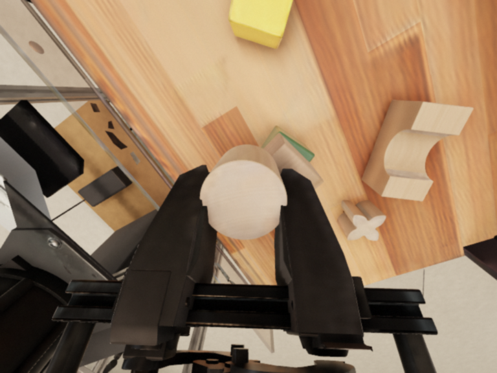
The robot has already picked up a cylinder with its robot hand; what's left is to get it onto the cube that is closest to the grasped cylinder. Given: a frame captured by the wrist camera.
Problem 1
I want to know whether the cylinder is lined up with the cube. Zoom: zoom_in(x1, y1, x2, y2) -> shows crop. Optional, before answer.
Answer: zoom_in(100, 40, 350, 290)
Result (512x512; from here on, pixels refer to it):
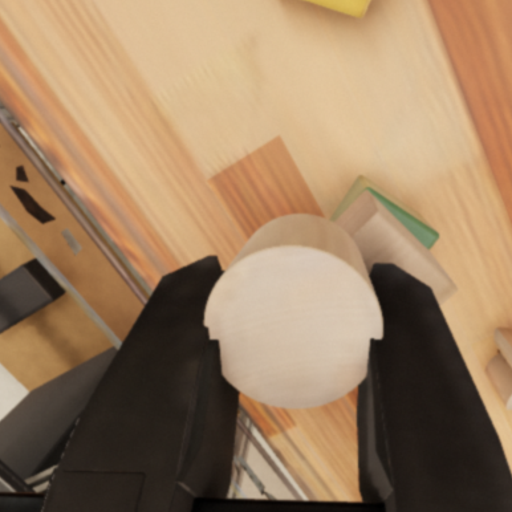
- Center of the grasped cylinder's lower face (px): (301, 276)
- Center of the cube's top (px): (377, 291)
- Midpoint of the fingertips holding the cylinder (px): (298, 297)
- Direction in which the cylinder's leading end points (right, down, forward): [0.04, -0.35, 0.94]
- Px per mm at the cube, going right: 4.0
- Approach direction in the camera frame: [0.04, -0.42, 0.91]
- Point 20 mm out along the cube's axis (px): (389, 329)
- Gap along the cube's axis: 11.8 mm
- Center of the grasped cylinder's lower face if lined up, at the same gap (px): (383, 312)
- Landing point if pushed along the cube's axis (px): (303, 259)
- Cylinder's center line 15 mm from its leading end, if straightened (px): (297, 305)
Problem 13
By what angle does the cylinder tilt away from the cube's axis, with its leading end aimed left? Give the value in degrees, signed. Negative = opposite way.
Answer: 1
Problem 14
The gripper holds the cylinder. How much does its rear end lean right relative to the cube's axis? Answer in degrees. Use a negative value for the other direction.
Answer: 1
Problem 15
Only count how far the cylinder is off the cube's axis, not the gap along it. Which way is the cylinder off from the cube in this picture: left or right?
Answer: left
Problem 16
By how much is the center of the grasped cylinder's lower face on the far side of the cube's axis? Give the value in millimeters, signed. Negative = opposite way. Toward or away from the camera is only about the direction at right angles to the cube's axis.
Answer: -11.0
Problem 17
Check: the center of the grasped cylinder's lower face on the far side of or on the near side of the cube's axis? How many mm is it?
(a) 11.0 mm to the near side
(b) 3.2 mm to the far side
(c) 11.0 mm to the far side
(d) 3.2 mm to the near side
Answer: a
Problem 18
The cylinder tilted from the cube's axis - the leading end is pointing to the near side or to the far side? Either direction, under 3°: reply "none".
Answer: Far side
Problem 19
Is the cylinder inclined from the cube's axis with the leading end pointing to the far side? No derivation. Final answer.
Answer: Yes
